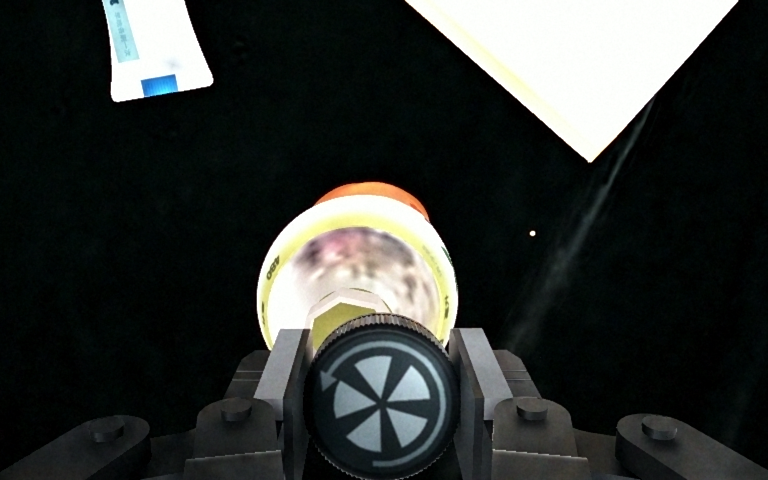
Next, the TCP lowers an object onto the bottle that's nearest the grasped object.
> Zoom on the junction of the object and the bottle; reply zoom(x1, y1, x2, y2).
zoom(220, 180, 520, 480)
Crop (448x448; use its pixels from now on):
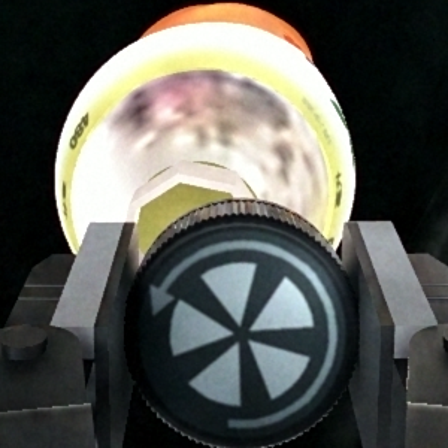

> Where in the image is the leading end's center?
[241, 306]

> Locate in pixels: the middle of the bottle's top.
[192, 247]

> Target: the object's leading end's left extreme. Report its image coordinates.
[132, 294]

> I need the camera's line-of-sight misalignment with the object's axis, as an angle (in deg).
13

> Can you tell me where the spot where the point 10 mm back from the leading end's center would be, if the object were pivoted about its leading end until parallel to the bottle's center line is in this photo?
[240, 329]

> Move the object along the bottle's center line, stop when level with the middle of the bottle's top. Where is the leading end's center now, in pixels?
[242, 256]

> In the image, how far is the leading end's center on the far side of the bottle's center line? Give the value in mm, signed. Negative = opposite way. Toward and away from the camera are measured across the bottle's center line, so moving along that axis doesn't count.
+0.5

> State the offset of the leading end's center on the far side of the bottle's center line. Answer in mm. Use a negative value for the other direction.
+0.5

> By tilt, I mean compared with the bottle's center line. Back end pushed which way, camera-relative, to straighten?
Away from the camera.

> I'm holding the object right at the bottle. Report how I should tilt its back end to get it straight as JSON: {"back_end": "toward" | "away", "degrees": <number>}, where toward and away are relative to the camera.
{"back_end": "away", "degrees": 6}
